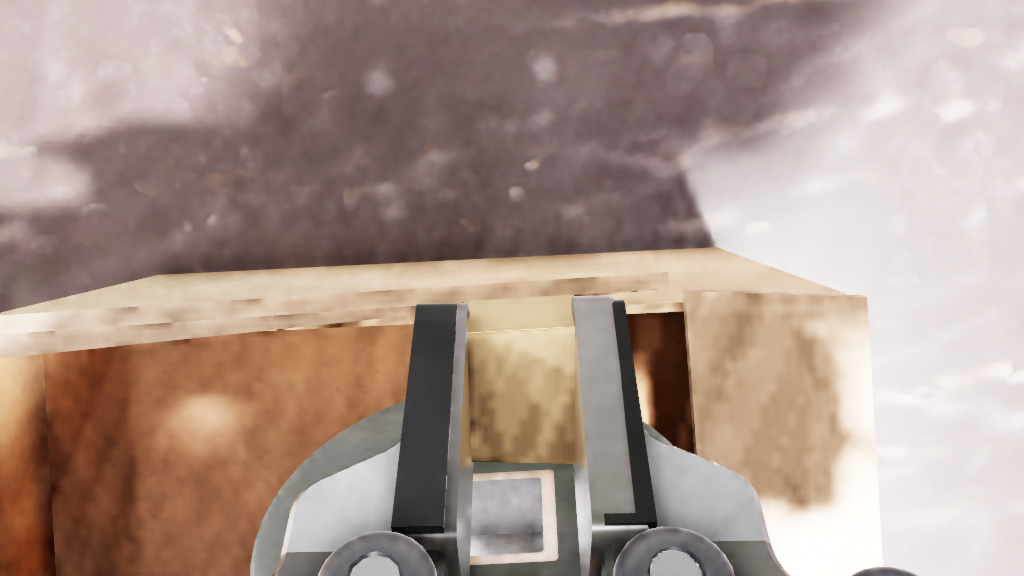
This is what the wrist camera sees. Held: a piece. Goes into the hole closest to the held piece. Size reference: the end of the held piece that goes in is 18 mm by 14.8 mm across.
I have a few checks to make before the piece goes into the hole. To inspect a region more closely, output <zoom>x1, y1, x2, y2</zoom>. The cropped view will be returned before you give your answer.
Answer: <zoom>340, 196, 720, 576</zoom>
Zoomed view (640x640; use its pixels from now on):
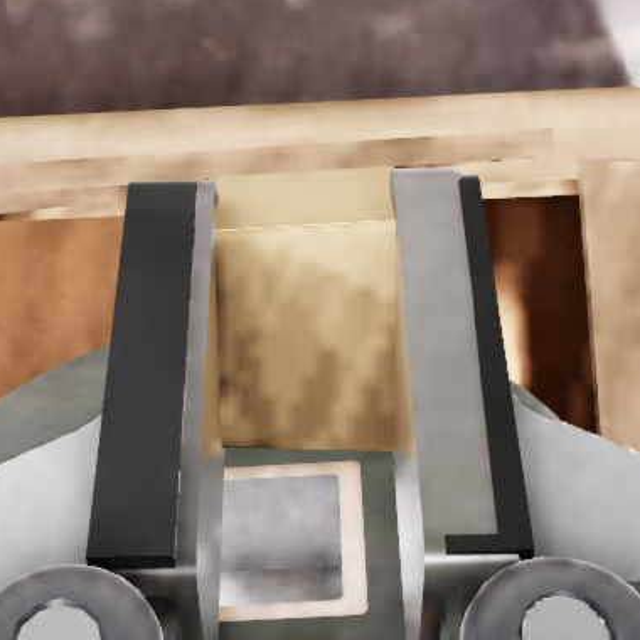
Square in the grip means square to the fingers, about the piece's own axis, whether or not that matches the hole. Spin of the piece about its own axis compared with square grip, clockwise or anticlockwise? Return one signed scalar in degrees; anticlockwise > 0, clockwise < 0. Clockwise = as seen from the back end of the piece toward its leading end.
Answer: -1
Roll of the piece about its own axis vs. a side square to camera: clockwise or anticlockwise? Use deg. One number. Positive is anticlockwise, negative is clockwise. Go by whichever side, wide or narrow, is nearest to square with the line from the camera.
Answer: 0
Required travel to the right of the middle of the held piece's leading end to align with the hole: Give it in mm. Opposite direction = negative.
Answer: -8
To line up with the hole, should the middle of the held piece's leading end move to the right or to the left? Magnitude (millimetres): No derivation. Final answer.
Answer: 8 mm left
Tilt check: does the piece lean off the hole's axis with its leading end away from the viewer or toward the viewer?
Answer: toward
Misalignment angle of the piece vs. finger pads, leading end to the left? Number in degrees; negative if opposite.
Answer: 2
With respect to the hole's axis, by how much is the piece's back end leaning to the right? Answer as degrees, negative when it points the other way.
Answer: 6
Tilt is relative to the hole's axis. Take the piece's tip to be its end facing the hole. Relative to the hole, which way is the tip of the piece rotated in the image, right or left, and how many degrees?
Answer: Left, 6 degrees
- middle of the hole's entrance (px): (236, 539)
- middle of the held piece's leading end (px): (309, 410)
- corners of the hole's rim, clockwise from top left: (141, 484), (338, 473), (343, 599), (123, 611)
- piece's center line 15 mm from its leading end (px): (312, 249)
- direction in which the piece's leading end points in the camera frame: [-0.01, 0.96, 0.29]
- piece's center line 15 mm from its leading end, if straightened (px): (295, 268)
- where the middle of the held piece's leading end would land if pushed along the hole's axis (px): (320, 531)
